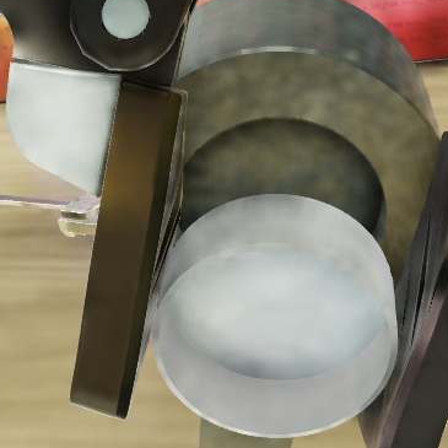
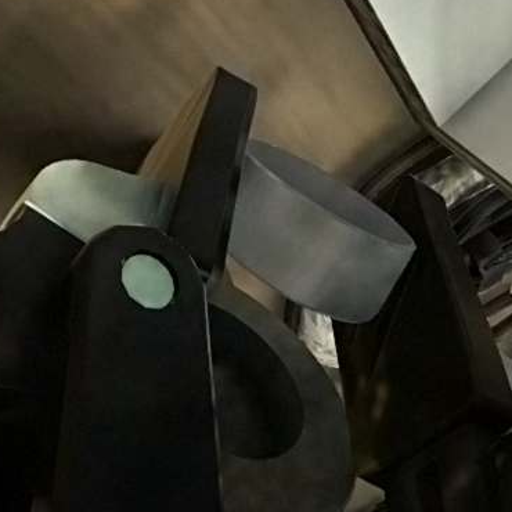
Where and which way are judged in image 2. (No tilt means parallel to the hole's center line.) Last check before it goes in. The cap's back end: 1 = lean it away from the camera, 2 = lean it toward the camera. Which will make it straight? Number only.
2

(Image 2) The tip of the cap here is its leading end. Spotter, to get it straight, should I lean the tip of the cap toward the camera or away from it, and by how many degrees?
Away from the camera, 7°
